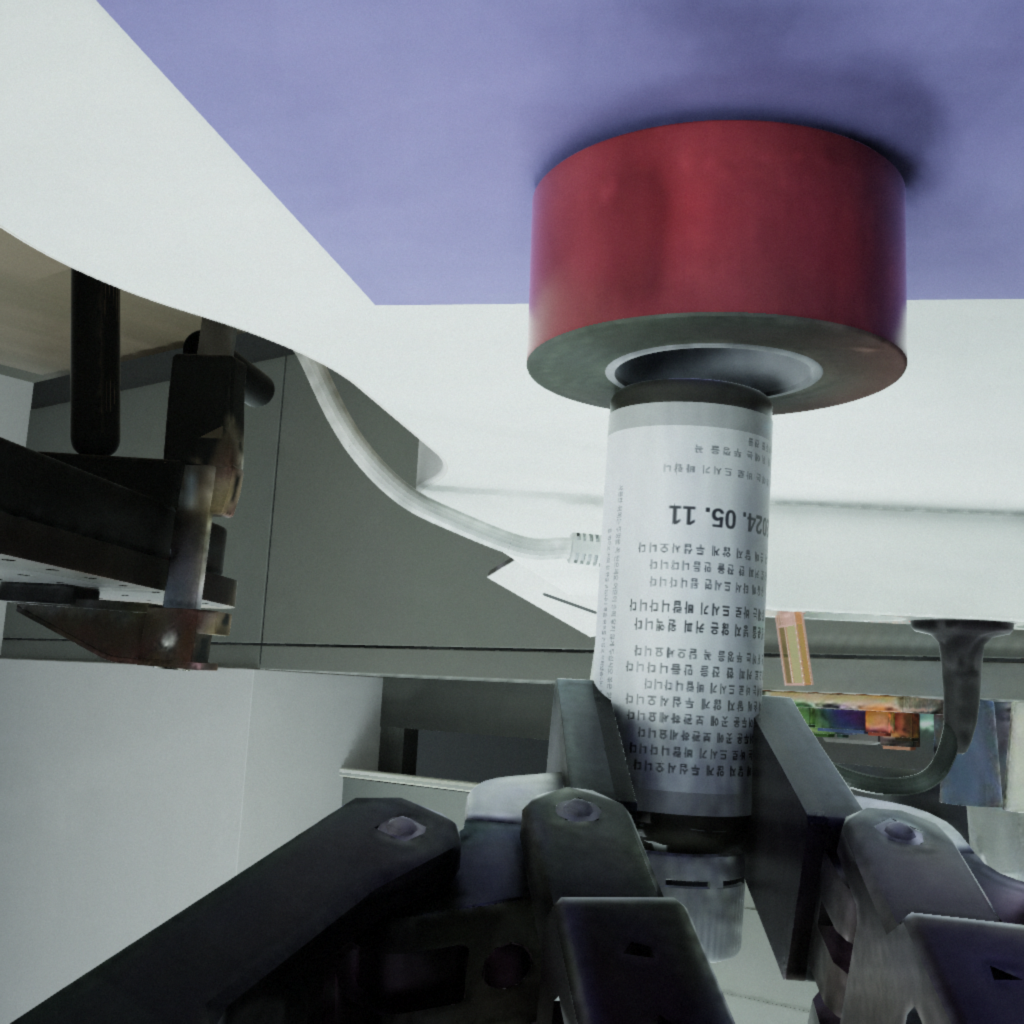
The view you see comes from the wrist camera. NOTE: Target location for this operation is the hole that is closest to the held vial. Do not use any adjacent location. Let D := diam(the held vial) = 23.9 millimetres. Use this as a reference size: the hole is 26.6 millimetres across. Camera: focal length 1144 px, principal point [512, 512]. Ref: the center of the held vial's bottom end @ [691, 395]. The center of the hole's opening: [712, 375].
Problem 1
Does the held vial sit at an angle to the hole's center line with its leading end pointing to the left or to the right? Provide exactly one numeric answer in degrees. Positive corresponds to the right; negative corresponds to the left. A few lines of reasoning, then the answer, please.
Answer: Leading end at [691, 395]
50 mm back along its center line: [673, 739]
If it were straight, that would be at [681, 740]
The difference has a component of 8.1 px to the left
At about 7.15 px/mm, that's 8.1 / 7.15 = 1.1 mm
Its rear end leans asin(1.1 / 50) = 1° that way, so its leading end points to the right
So: 1
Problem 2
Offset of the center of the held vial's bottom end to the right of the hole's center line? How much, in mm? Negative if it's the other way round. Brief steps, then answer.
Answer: Leading end at [691, 395], hole at [712, 375]
Gap along the axis ≈ 0.5 mm
Pushed straight in, it lands at [691, 392]
Its miss has a component of 20.5 px to the left
Scale that way ≈ 7.05 px/mm
Offset = 20.5 / 7.05 = 2.9 mm
So: -2.9
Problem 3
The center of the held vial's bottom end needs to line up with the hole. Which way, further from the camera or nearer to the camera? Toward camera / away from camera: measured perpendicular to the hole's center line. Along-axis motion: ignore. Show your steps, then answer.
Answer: Leading end at [691, 395], hole at [712, 375]
Gap along the axis ≈ 0.5 mm
Pushed straight in, it lands at [691, 392]
Its miss has a component of 16.7 px further from the camera
Scale that way ≈ 1.83 px/mm
Offset = 16.7 / 1.83 = 9.1 mm
So: Nearer
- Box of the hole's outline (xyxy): [615, 347, 811, 399]
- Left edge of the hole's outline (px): [615, 375]
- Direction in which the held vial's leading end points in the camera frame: [0.07, -0.99, 0.13]
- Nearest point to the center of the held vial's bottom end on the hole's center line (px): [712, 379]
